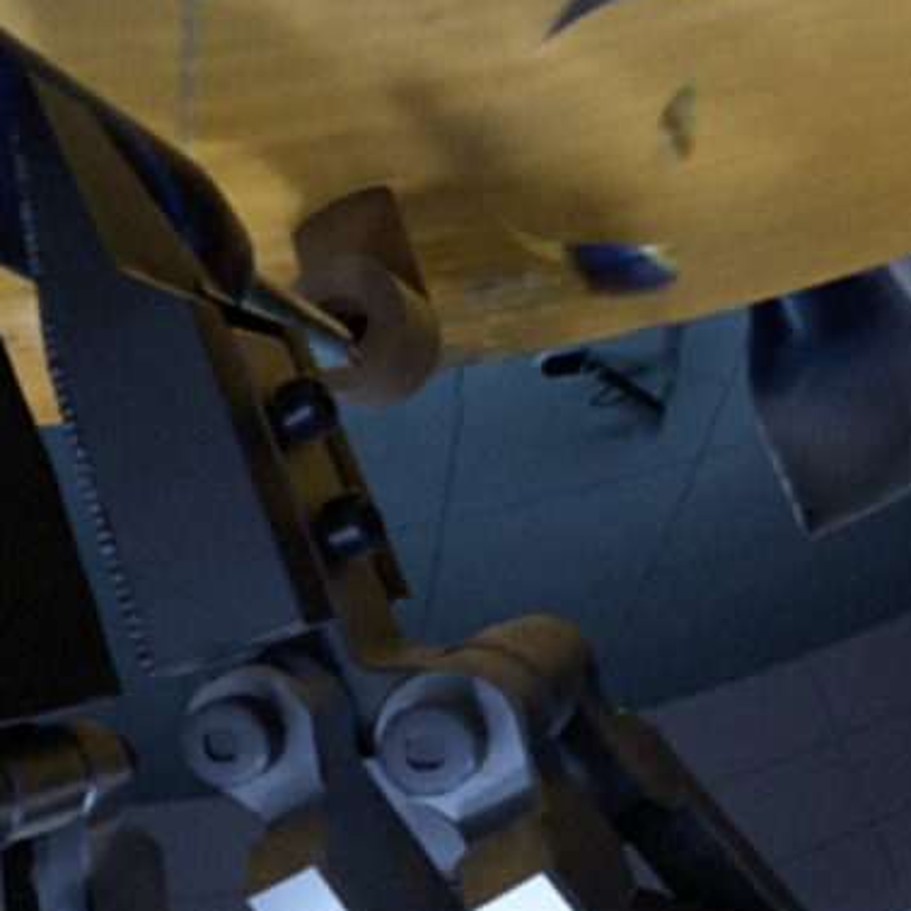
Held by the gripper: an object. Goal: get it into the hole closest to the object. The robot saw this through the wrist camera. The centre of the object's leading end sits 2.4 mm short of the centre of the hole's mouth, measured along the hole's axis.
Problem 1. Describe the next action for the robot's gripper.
Swing the object's back end 9° right and 7° down in the image, pivoting on its leading end. Move the object 3.8 mm left and 7.4 mm up in the image. Then guide it straight in.
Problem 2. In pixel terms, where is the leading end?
(359, 362)
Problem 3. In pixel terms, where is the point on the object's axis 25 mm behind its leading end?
(271, 313)
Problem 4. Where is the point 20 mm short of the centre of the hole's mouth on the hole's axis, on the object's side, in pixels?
(289, 294)
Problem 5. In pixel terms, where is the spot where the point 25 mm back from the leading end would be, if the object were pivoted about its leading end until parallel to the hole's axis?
(298, 330)
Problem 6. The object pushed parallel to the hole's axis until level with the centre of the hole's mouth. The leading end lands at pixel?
(364, 365)
